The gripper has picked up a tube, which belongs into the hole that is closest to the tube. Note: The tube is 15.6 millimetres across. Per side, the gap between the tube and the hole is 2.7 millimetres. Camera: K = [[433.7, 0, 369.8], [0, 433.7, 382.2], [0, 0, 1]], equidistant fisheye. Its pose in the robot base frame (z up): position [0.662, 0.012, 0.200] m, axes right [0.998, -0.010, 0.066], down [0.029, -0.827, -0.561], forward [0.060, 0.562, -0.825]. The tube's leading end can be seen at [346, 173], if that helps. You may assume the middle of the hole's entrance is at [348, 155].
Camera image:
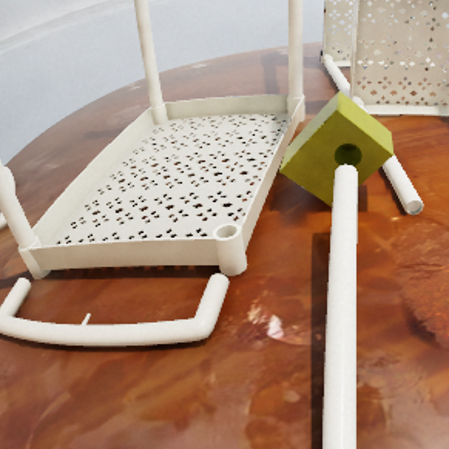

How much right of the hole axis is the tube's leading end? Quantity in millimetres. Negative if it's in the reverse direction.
-0.4
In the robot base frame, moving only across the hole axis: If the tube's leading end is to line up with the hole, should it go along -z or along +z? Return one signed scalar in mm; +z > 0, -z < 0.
-0.1
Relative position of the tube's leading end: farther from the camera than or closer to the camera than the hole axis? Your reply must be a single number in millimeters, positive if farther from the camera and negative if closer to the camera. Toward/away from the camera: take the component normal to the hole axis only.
0.0
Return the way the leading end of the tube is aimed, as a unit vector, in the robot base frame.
[-0.01, 0.98, 0.18]
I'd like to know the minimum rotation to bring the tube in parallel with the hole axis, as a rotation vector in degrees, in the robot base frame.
[-10, 0, -1]
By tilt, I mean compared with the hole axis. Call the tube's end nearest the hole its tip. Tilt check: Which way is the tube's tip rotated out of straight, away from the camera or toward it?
The tip is rotated 10° toward the camera.
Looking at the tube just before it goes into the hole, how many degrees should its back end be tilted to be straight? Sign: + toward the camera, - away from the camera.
+10°
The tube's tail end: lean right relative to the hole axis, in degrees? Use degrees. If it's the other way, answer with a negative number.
1
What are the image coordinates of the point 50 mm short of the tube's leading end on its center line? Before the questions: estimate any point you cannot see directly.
[344, 221]
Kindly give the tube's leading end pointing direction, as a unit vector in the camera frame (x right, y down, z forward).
[-0.01, -0.91, 0.40]
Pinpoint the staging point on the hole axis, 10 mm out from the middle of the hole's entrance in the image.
[347, 161]
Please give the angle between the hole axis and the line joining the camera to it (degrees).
26°
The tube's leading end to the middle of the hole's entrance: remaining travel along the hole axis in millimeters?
Hard to tell from this far: roughly 21 to 56 mm. A closer look would settle it.
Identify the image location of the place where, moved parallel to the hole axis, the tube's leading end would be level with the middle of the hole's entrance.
[347, 155]
